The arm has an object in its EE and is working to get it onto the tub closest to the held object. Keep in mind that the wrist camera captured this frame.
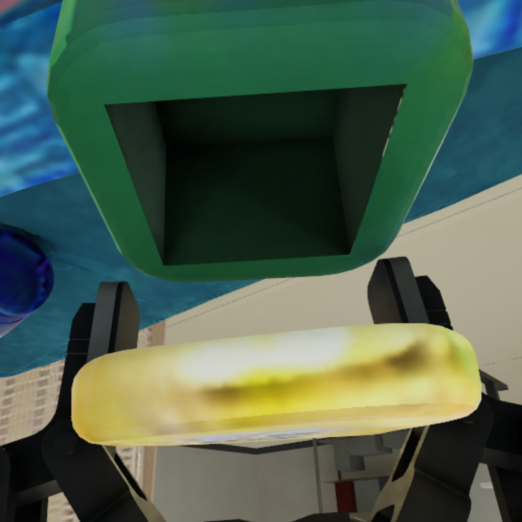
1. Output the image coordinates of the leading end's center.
(263,369)
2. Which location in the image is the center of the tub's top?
(257,203)
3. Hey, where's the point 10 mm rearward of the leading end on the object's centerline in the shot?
(266,412)
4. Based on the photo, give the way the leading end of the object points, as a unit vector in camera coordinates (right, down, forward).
[-0.05, -0.96, 0.28]
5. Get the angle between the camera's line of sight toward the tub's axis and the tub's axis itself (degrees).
56
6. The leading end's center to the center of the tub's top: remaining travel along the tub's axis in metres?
0.028 m
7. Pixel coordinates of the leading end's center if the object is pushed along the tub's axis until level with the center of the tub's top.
(256,265)
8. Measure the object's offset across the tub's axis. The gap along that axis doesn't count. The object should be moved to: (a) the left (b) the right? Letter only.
b
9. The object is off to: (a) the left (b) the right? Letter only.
a
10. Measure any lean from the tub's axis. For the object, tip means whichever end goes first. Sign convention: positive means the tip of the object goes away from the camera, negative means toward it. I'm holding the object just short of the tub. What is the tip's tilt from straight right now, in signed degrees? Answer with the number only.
-7
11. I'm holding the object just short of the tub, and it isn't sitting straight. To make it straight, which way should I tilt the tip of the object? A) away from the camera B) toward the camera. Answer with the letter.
A
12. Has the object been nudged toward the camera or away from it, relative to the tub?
Away from it
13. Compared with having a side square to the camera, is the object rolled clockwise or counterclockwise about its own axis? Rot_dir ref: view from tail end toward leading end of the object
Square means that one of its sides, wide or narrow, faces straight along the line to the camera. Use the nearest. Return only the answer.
Clockwise
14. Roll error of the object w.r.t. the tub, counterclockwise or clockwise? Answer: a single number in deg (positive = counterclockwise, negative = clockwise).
0
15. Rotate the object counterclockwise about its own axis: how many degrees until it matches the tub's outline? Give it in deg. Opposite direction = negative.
0
